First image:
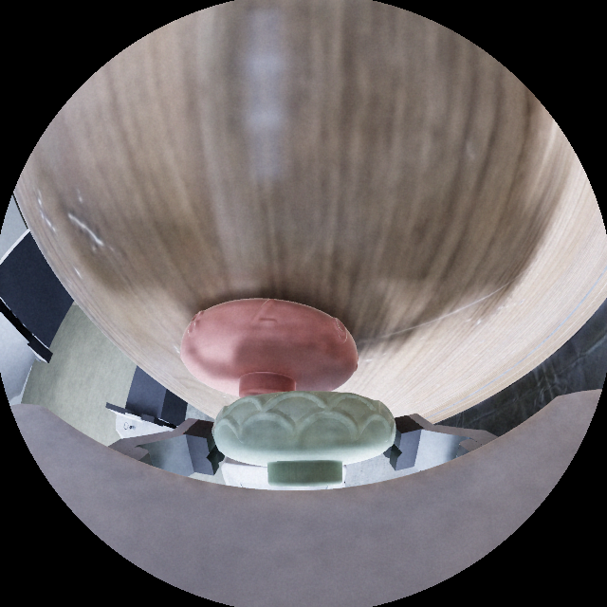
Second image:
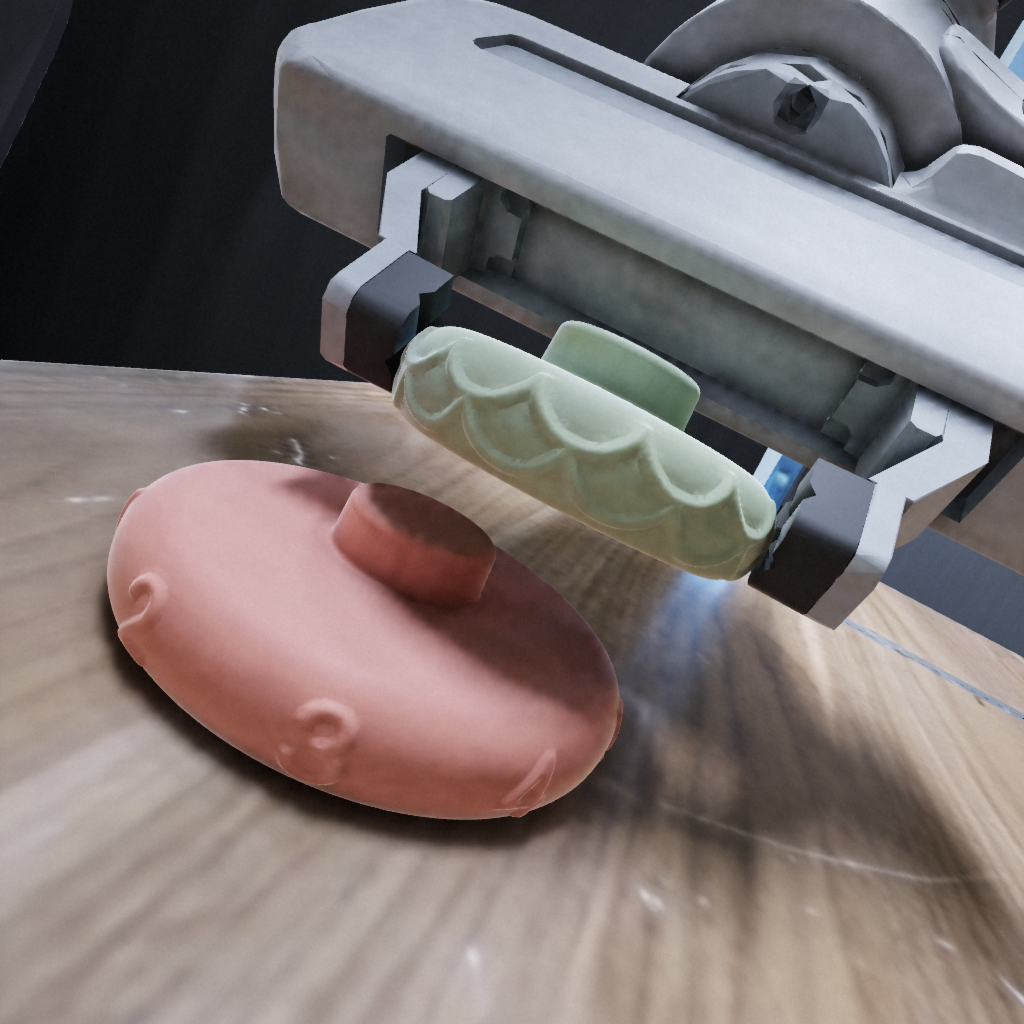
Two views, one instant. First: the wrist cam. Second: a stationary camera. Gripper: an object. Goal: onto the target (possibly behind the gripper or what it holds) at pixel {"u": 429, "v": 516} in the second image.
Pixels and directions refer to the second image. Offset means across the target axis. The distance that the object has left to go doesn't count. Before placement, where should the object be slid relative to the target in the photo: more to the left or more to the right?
It should be slid more to the left.
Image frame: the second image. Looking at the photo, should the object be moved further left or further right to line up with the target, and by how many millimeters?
Further left, 17.8 mm
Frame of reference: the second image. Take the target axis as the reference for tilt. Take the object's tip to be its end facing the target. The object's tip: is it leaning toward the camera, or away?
toward
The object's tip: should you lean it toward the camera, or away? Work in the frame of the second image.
away
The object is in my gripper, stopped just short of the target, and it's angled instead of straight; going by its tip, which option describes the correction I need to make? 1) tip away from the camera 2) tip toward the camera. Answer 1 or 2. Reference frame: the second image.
1
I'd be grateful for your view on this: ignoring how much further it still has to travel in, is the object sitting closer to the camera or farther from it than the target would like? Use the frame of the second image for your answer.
farther
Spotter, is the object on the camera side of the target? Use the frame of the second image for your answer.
No
